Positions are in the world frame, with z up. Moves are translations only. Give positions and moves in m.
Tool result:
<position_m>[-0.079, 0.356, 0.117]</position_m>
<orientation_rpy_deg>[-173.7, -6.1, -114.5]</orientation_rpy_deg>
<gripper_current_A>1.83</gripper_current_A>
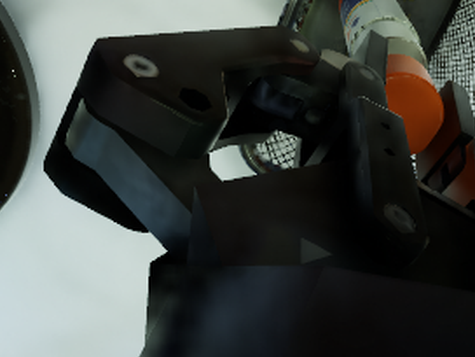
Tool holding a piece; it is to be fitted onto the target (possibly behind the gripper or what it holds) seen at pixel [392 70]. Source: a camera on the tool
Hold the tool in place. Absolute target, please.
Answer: [-0.079, 0.356, 0.117]
